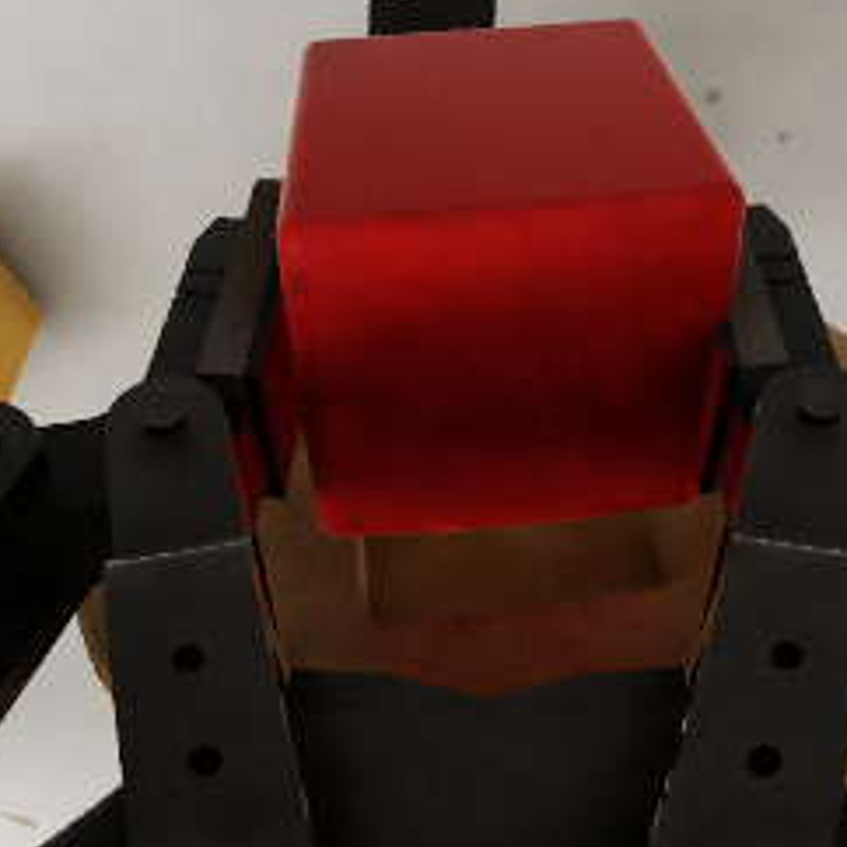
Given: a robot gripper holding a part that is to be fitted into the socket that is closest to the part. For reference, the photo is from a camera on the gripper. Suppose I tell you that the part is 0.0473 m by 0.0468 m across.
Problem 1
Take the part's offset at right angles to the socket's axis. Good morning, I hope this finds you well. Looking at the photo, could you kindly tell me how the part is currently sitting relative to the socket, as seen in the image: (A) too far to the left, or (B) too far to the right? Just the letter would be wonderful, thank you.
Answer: A
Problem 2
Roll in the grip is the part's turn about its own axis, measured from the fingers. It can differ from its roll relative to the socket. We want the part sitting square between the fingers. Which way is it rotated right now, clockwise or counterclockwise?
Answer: Right now it's rotated counterclockwise, by 5°.
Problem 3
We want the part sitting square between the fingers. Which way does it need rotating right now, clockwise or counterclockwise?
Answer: It needs rotating clockwise, by 5°.
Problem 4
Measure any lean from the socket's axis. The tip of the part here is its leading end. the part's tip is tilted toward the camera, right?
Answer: no
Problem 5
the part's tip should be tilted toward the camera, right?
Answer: yes
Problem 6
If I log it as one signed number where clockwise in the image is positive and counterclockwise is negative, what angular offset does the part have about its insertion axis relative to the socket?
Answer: 3°
